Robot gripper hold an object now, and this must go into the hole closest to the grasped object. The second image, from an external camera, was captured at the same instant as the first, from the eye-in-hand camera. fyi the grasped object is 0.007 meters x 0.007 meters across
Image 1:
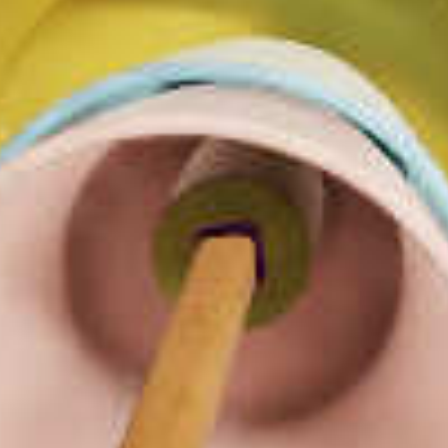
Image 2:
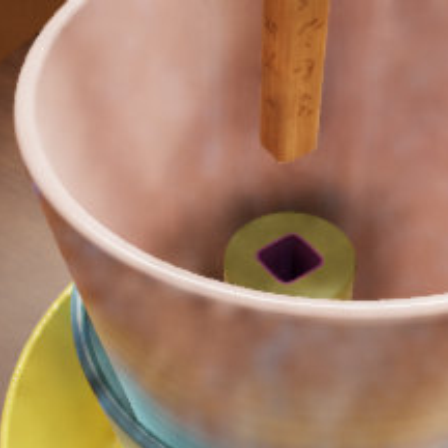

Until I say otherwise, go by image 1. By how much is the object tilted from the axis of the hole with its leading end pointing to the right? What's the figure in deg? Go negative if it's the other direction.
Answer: 0
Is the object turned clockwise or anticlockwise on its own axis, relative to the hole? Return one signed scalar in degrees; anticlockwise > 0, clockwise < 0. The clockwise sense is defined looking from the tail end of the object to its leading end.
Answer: -5
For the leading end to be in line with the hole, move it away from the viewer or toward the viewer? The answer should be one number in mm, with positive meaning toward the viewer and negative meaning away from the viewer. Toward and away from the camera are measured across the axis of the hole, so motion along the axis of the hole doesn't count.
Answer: -4.8
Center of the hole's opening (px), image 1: (231, 256)
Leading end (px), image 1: (227, 261)
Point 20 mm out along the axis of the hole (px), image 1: (217, 295)
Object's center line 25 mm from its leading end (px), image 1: (209, 316)
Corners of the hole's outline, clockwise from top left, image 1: (195, 229), (258, 222), (266, 282), (204, 290)
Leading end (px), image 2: (287, 146)
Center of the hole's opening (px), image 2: (289, 258)
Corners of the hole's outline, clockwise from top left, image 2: (253, 254), (293, 232), (326, 261), (284, 285)
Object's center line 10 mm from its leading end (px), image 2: (290, 92)
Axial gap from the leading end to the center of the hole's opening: 20.3 mm
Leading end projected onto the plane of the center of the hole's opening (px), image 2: (282, 237)
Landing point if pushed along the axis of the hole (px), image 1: (241, 223)
